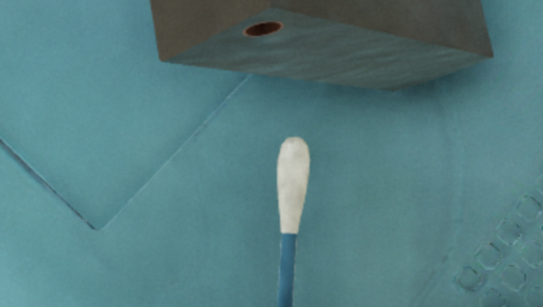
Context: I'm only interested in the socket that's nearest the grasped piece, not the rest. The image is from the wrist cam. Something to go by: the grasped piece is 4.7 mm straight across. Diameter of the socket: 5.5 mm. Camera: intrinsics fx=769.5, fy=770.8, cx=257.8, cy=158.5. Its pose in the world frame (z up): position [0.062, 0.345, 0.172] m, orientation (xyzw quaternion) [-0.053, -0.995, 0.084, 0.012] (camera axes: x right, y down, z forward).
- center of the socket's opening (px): (263, 29)
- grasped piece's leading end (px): (295, 136)
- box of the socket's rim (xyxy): [245, 22, 281, 35]
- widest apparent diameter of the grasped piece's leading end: 27 px
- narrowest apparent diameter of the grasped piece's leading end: 5 px
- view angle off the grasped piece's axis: 78.2 degrees
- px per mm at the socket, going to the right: 6.7
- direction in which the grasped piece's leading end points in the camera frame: [0.07, -0.98, 0.17]
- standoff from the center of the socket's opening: 16.7 mm
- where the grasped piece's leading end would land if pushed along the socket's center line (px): (275, 31)
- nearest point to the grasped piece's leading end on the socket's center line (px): (283, 136)
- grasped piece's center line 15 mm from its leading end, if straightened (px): (314, 235)

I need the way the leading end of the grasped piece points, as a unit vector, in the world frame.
[-0.18, -0.98, -0.01]

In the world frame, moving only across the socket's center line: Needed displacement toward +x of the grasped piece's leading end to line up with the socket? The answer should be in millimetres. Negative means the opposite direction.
1.9

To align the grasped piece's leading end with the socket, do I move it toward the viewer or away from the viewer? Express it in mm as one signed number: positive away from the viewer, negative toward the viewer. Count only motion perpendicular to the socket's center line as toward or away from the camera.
-2.1

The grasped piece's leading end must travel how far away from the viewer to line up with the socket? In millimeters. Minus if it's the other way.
-2.1

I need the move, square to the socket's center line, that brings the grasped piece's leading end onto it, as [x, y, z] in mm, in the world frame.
[1.9, 0.1, 2.0]

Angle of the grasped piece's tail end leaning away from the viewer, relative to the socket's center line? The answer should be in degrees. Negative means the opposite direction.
-1.6

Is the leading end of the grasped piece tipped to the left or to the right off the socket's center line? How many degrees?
right, 14.1 degrees
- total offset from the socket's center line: 2.8 mm
